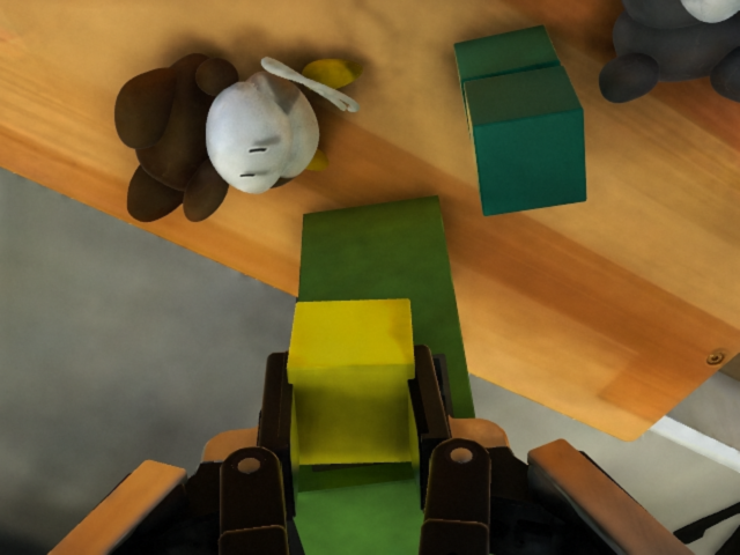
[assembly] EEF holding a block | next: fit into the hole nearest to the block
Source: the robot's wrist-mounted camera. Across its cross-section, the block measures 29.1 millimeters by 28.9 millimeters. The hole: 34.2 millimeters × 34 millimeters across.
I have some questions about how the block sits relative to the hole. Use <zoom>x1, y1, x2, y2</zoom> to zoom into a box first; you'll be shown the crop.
<zoom>230, 195, 590, 555</zoom>
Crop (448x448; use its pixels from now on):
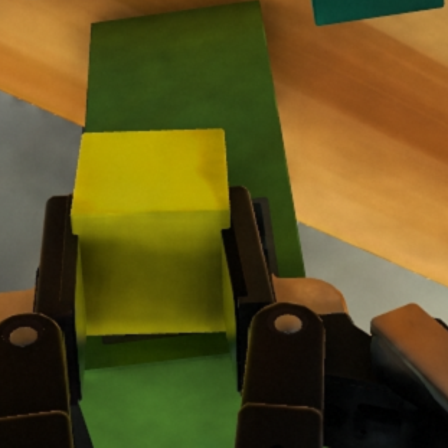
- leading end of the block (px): (158, 287)
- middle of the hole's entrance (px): (189, 266)
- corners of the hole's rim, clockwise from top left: (112, 221), (261, 202), (276, 317), (110, 337)
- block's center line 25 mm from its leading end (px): (152, 186)
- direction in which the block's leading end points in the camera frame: [0.04, 0.87, 0.50]
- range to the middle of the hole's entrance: 23.4 cm
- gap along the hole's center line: 5 mm
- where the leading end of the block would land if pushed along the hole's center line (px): (162, 303)
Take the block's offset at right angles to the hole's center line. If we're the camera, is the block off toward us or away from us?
toward us
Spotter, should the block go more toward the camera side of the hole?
No
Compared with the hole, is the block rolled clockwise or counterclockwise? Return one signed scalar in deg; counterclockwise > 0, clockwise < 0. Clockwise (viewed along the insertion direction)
-1
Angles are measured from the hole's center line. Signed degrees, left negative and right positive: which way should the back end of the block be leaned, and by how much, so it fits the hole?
-7°
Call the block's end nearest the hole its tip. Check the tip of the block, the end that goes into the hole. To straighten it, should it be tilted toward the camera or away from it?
Away from it
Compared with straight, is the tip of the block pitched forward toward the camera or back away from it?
The tip is pitched forward toward the camera.
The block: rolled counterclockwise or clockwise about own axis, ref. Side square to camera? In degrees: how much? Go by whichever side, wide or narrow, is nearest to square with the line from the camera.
clockwise, 3°
